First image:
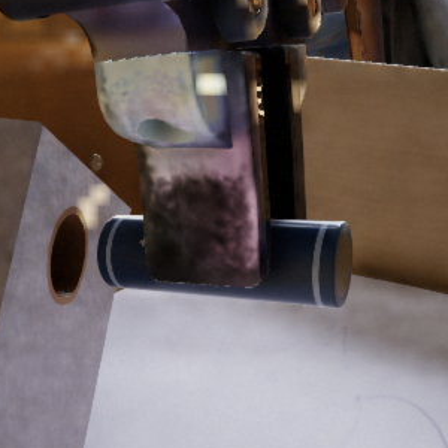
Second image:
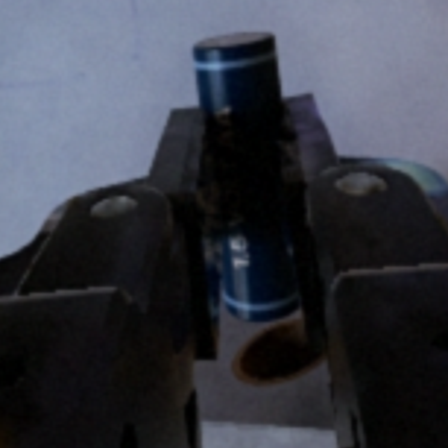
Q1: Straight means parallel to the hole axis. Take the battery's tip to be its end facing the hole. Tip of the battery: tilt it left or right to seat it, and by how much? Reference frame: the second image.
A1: Right by 12°
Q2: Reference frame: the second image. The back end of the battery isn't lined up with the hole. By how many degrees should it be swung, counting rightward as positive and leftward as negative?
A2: -12°
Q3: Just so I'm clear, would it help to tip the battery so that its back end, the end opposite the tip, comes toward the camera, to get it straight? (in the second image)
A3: No
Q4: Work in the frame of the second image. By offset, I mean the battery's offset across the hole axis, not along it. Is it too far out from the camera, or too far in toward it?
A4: Too far in toward the camera, 2 mm.
